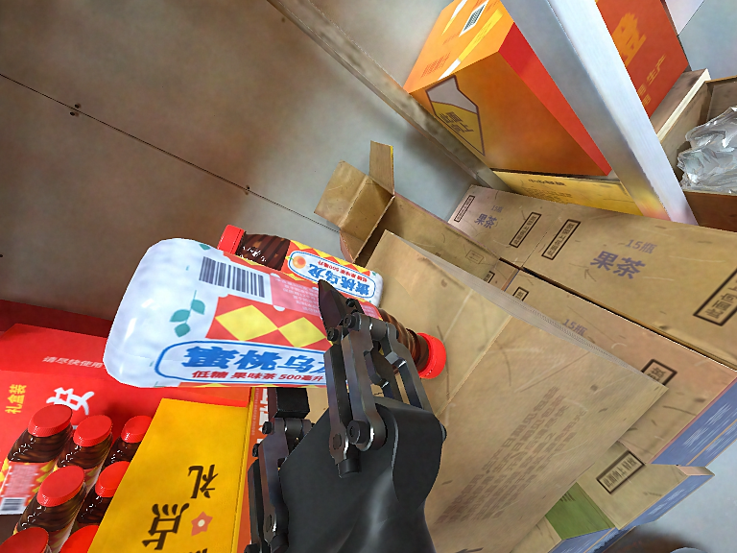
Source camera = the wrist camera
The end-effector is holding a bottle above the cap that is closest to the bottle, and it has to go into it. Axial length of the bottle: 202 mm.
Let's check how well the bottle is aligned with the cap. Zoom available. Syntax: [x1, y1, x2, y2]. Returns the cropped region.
[270, 280, 460, 470]
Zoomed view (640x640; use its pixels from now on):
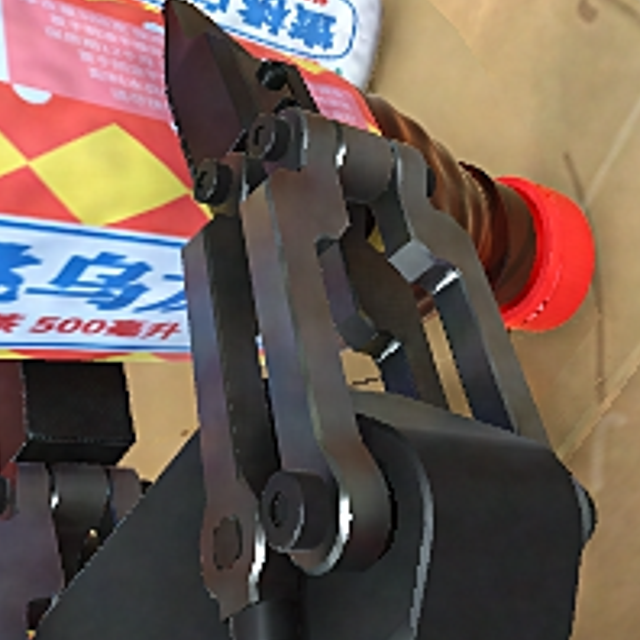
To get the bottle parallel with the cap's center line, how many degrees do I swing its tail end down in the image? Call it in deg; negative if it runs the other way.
-3
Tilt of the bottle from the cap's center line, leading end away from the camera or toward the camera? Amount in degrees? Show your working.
Leading end at (485, 243)
50 mm back along its center line: (350, 219)
If it were straight, that would be at (333, 202)
The difference has a component of 18.3 px toward the camera
At about 2.19 px/mm, that's 18.3 / 2.19 = 8.4 mm
Its tail end leans asin(8.4 / 50) = 10° that way, so its leading end points away from the camera
Answer: away, 10°
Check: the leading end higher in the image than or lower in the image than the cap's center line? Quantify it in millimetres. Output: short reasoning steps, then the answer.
Leading end at (485, 243), cap at (499, 247)
Gap along the axis ≈ 5.4 mm
Pushed straight in, it lands at (499, 247)
Its miss has a component of 0.5 px up in the image
Scale that way ≈ 3.75 px/mm
Offset = 0.5 / 3.75 = 0.1 mm
Answer: higher, 0.1 mm
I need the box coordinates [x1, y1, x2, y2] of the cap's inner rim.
[458, 185, 545, 313]
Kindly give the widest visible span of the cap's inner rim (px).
129 px
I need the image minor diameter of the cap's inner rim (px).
86 px
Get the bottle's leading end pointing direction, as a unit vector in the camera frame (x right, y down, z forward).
[0.74, 0.29, 0.60]
